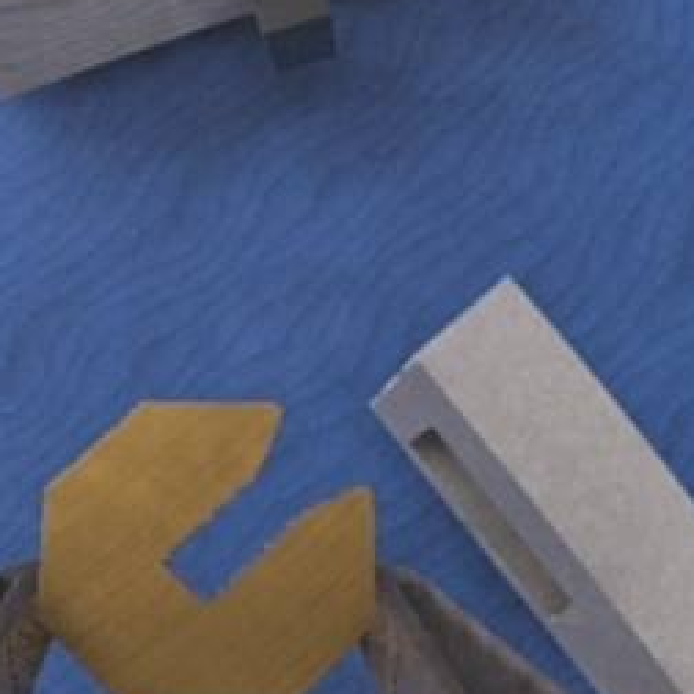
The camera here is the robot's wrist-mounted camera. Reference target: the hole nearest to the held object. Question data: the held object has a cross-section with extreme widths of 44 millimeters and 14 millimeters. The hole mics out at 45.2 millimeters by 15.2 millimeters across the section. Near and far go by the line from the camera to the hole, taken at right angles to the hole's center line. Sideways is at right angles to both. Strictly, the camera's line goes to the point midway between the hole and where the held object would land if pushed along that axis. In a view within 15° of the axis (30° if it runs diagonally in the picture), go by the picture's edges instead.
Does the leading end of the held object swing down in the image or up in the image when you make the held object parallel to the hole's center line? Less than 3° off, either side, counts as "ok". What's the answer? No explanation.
Down
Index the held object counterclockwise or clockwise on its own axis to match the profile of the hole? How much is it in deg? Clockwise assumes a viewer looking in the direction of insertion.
0°
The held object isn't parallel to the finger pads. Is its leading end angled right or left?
Right
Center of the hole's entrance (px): [497, 532]
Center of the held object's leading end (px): [317, 453]
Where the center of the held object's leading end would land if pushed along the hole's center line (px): [413, 378]
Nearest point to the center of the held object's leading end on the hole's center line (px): [414, 605]
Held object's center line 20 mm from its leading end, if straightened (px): [202, 533]
